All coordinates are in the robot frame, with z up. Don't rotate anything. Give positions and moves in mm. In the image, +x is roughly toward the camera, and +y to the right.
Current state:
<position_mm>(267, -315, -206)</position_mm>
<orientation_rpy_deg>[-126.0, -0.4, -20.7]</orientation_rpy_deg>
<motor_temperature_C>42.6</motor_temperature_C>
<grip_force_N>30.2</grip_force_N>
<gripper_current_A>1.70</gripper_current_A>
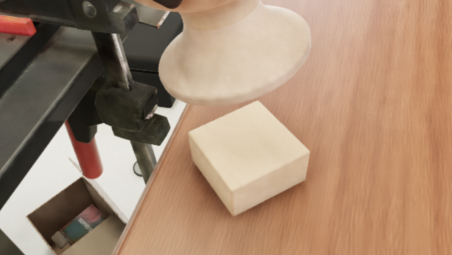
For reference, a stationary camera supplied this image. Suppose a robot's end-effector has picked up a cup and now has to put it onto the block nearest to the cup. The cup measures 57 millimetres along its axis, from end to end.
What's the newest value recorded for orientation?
[-126.0, -0.4, -20.7]
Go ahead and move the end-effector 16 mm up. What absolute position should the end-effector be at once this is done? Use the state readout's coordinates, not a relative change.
(267, -315, -190)
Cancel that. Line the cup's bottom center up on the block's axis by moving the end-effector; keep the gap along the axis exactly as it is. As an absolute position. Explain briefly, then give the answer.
Now at (267, -315, -206)
Move by (4, 3, 0)
x: 267 + 4 = 271
y: -315 + 3 = -312
z: -206 + 0 = -206
=> (271, -312, -206)
